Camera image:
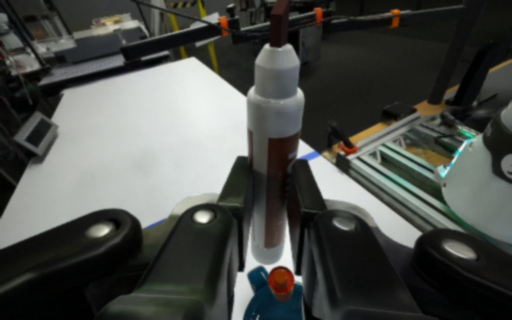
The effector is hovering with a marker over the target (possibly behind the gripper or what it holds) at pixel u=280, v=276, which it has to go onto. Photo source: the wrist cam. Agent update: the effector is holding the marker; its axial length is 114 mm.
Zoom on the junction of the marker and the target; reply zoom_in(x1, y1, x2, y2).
zoom_in(180, 190, 310, 320)
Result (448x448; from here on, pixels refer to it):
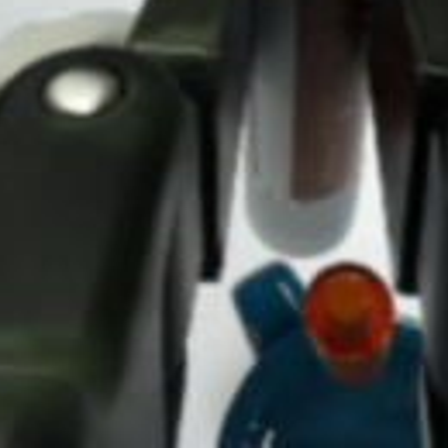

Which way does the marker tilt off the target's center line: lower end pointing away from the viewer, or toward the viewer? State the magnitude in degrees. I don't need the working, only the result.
1° away

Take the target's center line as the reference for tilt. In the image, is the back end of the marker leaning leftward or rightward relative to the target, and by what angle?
Rightward, 7°

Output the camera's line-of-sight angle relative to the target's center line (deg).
22

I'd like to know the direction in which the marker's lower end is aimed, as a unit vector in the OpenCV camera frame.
[0.00, 0.76, 0.65]

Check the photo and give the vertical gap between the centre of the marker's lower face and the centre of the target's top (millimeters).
41.4

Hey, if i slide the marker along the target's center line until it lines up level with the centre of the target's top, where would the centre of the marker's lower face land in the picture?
[320, 309]
